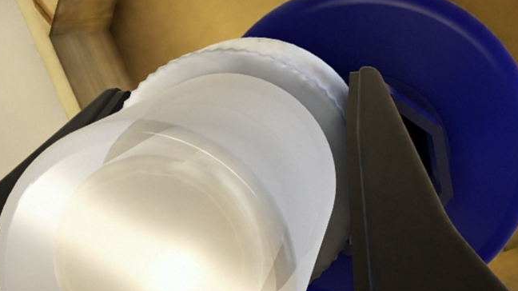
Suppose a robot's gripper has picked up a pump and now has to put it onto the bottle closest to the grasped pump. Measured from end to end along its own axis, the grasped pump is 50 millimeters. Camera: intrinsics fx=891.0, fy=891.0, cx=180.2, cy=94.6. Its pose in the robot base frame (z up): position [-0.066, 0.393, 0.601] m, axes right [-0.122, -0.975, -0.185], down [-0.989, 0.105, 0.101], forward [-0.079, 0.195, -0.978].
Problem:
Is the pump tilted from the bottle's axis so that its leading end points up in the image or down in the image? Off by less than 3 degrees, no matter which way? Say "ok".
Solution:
ok
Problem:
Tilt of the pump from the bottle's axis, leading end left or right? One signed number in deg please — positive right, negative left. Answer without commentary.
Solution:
+3.0
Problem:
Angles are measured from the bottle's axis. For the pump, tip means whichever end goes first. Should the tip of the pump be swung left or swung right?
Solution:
It should be swung left.
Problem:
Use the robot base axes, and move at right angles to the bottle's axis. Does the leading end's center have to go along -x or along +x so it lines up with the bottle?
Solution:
-x
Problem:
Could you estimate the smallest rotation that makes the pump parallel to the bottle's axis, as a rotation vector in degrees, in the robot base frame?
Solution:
[3, 0, 0]
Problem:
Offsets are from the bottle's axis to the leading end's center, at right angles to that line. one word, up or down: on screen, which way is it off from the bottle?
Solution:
up
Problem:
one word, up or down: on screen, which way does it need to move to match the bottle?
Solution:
down
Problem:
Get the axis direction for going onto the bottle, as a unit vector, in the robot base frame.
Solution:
[0.00, 0.00, -1.00]
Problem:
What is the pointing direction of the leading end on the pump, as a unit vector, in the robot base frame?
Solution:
[0.01, -0.05, -1.00]
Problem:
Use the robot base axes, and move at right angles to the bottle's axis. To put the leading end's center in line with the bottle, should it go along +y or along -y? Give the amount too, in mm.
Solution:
-y, 13.1 mm
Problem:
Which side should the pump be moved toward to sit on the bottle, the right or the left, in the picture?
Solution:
right
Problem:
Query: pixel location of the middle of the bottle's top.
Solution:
(366, 174)
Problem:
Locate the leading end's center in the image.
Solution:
(253, 151)
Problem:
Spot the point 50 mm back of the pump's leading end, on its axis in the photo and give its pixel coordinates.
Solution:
(136, 279)
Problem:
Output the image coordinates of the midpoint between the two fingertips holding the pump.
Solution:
(235, 99)
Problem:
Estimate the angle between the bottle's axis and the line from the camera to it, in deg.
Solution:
10.8 degrees
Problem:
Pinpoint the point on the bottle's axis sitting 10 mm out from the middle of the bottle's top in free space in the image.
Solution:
(368, 190)
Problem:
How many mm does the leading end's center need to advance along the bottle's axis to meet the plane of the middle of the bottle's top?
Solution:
Unclear when looking along the axis: roughly 6 to 19 mm. A look from the side would help.
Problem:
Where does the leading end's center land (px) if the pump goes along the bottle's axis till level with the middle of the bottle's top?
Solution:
(260, 139)
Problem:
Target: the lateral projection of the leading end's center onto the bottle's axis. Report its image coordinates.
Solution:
(367, 189)
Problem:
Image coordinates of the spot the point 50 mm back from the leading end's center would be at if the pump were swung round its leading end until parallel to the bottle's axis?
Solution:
(174, 273)
